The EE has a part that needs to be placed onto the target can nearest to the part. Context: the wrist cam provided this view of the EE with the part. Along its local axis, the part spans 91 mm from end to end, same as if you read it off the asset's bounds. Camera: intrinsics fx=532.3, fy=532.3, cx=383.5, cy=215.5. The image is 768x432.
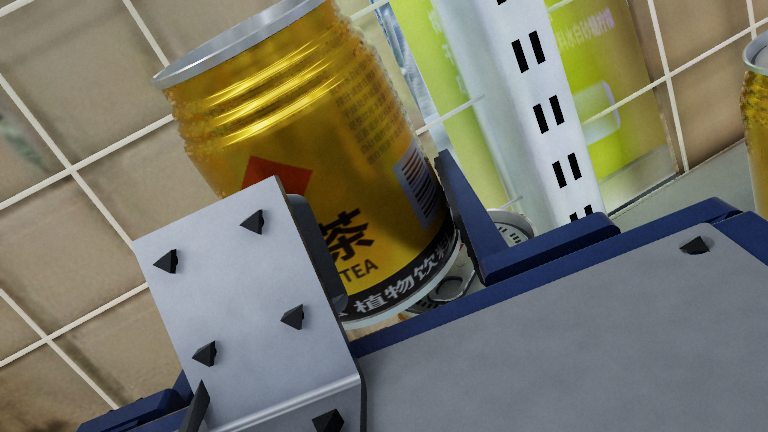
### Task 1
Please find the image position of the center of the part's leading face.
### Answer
(377, 263)
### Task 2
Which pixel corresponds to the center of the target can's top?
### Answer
(457, 255)
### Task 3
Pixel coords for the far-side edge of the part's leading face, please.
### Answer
(363, 224)
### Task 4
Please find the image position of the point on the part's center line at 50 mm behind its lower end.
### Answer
(310, 148)
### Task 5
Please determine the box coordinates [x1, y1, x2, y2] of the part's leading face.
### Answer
[299, 208, 460, 330]
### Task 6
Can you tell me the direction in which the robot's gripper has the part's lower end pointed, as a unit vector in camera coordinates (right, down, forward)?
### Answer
[0.43, 0.78, 0.46]
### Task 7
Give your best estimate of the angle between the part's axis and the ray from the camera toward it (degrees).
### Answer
59°
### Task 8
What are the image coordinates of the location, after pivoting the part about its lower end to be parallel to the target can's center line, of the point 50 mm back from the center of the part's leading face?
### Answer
(311, 146)
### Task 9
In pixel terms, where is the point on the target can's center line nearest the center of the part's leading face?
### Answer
(447, 234)
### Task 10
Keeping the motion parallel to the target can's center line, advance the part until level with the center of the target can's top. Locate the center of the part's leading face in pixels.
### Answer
(388, 282)
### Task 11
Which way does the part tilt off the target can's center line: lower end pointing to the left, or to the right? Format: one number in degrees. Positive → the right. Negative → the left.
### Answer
1
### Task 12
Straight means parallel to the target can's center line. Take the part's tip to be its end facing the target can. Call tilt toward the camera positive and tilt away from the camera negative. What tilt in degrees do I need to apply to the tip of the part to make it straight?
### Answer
+2°
